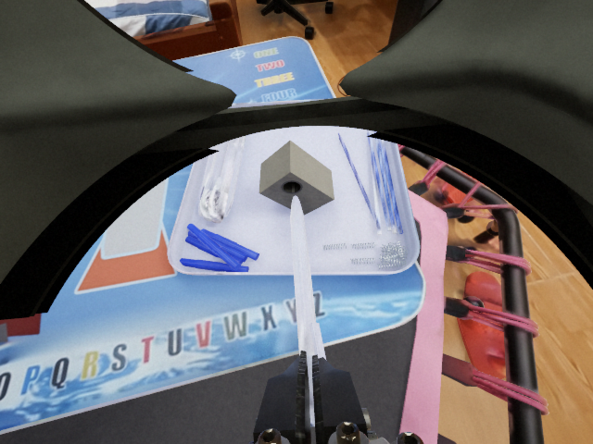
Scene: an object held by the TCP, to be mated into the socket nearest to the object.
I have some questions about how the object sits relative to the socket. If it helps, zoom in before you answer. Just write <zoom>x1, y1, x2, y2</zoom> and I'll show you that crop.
<zoom>250, 180, 350, 280</zoom>
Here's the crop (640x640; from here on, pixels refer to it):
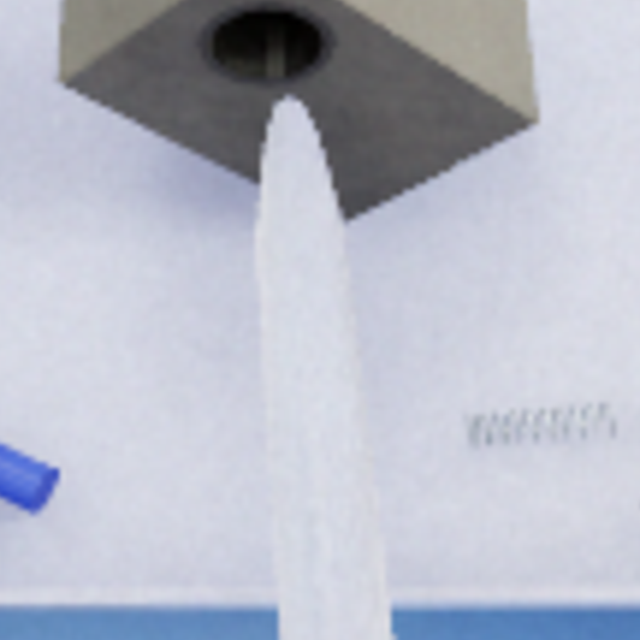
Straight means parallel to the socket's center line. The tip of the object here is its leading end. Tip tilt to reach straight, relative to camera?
6° toward the camera.
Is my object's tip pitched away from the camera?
Yes.
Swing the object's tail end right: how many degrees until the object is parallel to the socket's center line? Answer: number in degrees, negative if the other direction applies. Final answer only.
-3
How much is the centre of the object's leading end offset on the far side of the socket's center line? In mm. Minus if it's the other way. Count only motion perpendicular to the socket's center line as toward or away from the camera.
4.0
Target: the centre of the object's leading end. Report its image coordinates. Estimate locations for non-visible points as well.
[289, 107]
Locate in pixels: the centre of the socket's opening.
[266, 45]
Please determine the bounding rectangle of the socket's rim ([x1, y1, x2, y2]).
[210, 10, 322, 78]
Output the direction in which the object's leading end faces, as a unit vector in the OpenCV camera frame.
[-0.07, -0.82, 0.57]
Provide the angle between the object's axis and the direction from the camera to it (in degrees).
49
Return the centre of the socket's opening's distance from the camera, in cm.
18.1 cm
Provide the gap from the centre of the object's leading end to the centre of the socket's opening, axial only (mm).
5.7
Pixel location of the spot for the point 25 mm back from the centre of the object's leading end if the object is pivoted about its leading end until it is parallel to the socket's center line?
[293, 304]
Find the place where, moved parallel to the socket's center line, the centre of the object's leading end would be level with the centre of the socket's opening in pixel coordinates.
[288, 66]
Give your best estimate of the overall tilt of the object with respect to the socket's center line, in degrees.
6
